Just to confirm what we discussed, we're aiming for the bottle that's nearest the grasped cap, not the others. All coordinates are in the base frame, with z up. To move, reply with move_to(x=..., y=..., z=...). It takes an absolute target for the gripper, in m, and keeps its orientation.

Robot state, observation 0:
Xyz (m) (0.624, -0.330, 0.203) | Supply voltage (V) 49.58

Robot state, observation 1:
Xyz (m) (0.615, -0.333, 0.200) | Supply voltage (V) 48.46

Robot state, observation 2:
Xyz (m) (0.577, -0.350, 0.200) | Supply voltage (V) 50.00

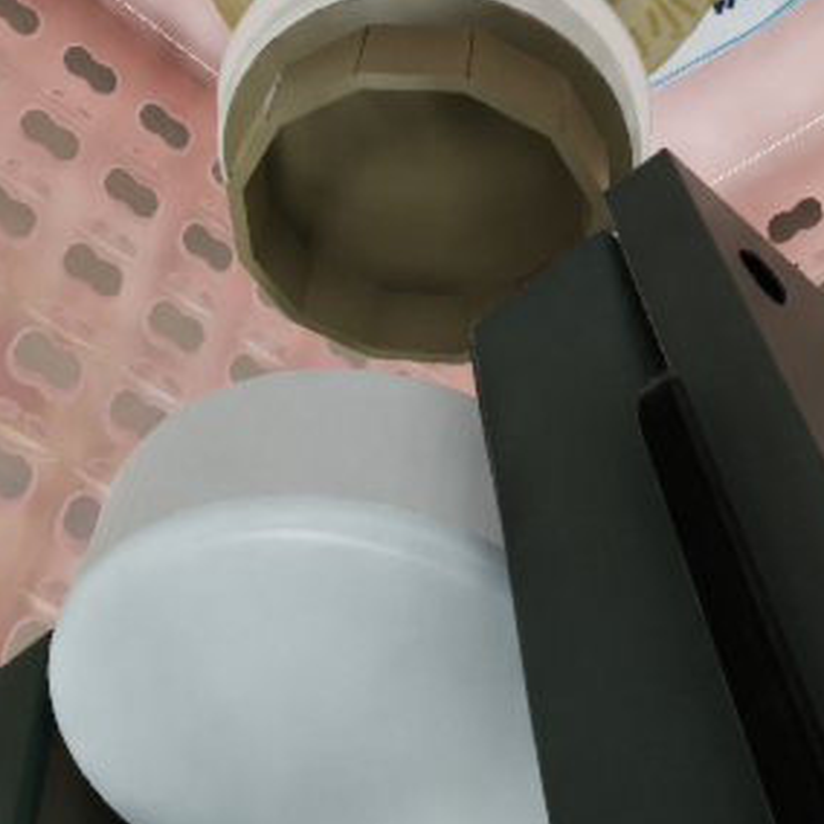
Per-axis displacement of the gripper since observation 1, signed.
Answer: (-0.038, -0.017, 0.000)
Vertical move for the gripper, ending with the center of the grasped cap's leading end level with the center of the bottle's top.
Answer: move_to(x=0.577, y=-0.350, z=0.172)
